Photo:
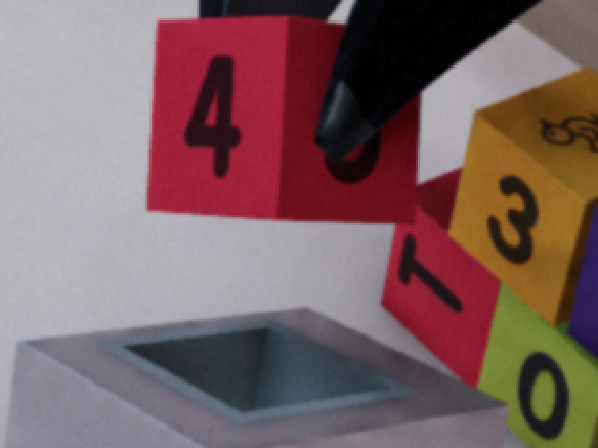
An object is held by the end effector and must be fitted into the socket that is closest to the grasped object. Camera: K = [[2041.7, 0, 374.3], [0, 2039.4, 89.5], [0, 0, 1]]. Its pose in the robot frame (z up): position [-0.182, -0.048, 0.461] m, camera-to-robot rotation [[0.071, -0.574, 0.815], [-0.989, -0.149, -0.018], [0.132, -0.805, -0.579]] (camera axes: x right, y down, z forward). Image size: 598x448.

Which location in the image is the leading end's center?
(280, 217)
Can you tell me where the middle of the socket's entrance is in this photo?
(256, 367)
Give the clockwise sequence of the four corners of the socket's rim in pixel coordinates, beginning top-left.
(121, 346), (268, 327), (390, 388), (241, 412)
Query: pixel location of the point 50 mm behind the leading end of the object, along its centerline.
(290, 26)
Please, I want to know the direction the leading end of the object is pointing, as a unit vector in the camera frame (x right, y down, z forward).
[-0.05, 1.00, -0.04]
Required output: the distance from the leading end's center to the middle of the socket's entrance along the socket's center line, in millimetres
41.6 mm
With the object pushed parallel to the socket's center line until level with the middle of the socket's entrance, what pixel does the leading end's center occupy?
(258, 368)
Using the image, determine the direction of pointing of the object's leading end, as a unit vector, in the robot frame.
[-0.61, -0.10, -0.78]
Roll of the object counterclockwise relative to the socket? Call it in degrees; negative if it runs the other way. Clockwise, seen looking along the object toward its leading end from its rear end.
2
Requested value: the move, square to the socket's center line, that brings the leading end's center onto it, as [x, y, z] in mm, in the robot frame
[0.2, 0.7, -0.1]
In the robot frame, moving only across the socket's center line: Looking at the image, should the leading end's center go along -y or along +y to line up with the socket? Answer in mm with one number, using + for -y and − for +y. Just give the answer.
-0.7
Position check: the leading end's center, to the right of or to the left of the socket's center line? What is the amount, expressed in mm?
Right, 0.7 mm
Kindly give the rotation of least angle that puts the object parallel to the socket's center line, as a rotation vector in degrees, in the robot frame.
[5, -13, -2]
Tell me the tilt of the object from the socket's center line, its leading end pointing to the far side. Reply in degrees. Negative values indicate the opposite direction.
-13
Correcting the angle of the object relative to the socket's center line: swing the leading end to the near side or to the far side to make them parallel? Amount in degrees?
Far side, 13°
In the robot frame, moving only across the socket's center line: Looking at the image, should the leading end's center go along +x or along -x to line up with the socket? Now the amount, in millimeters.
+x, 0.2 mm
